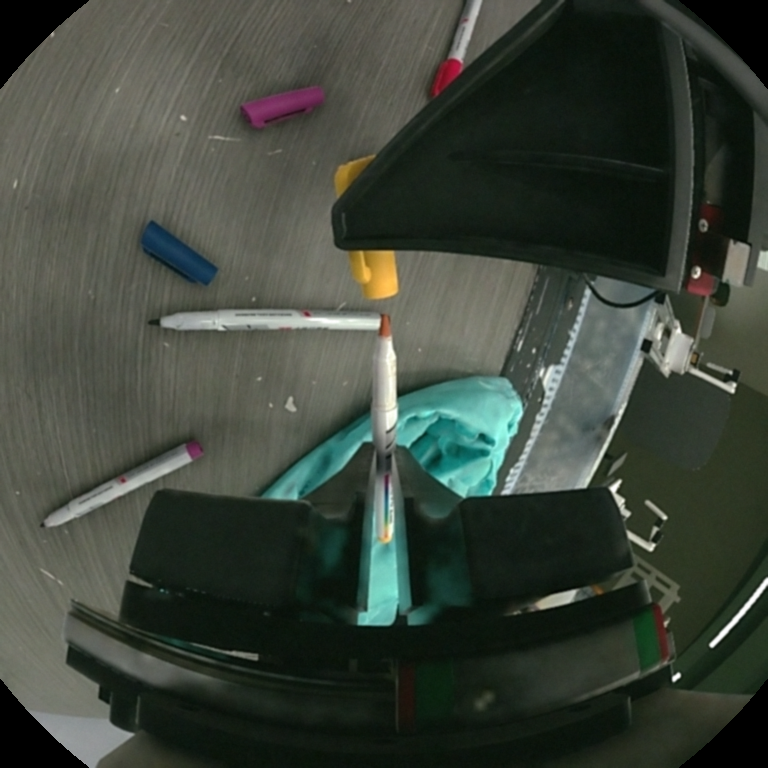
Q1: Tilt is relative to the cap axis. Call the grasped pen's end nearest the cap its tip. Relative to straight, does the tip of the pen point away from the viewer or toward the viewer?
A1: toward

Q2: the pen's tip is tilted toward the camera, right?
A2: yes

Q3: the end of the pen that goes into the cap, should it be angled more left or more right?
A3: left

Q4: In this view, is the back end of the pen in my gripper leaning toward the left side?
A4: Yes

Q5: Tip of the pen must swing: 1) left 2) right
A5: 1

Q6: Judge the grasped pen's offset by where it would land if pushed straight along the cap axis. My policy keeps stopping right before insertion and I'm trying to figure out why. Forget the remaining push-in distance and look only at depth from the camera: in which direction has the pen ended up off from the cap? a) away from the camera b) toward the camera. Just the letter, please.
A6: a
